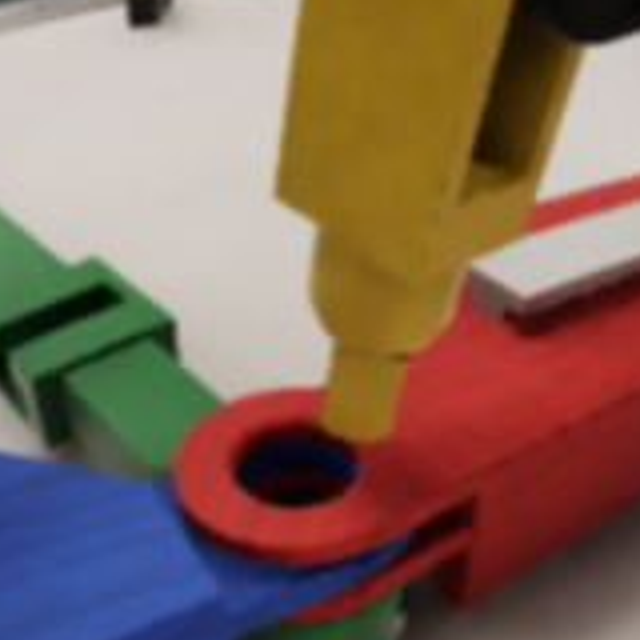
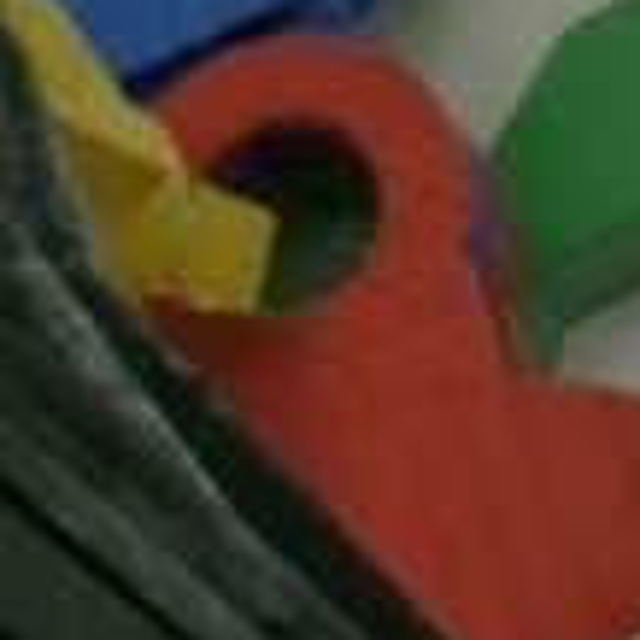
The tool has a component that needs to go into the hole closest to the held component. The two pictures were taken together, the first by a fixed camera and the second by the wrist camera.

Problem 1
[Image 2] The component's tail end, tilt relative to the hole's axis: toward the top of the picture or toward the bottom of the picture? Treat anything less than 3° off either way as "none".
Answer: down

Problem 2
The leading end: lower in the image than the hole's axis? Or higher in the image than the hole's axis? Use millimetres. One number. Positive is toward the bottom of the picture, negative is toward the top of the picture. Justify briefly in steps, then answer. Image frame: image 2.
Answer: Leading end at (204, 258), hole at (280, 211)
Gap along the axis ≈ 10.3 mm
Pushed straight in, it lands at (248, 295)
Its miss has a component of 77.6 px toward the bottom of the picture
Scale that way ≈ 10.44 px/mm
Offset = 77.6 / 10.44 = 7.4 mm
=> +7.4

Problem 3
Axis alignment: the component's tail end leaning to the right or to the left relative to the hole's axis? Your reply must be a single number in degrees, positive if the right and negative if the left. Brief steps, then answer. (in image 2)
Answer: Leading end at (204, 258)
10 mm back along its center line: (149, 233)
If it were straight, that would be at (159, 219)
The difference has a component of 11.8 px to the left
At about 10.95 px/mm, that's 11.8 / 10.95 = 1.1 mm
Its tail end leans asin(1.1 / 10) = 6° that way, so its leading end points to the right
=> -6

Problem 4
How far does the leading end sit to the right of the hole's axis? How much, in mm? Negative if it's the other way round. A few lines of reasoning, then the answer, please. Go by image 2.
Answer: Leading end at (204, 258), hole at (280, 211)
Gap along the axis ≈ 10.3 mm
Pushed straight in, it lands at (248, 295)
Its miss has a component of 38.6 px to the left
Scale that way ≈ 10.36 px/mm
Offset = 38.6 / 10.36 = 3.7 mm
=> -3.7
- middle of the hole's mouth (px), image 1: (296, 460)
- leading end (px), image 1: (355, 410)
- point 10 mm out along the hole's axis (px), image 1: (295, 405)
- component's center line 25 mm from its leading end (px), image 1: (388, 260)
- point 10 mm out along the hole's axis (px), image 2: (239, 172)
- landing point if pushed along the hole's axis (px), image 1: (353, 466)
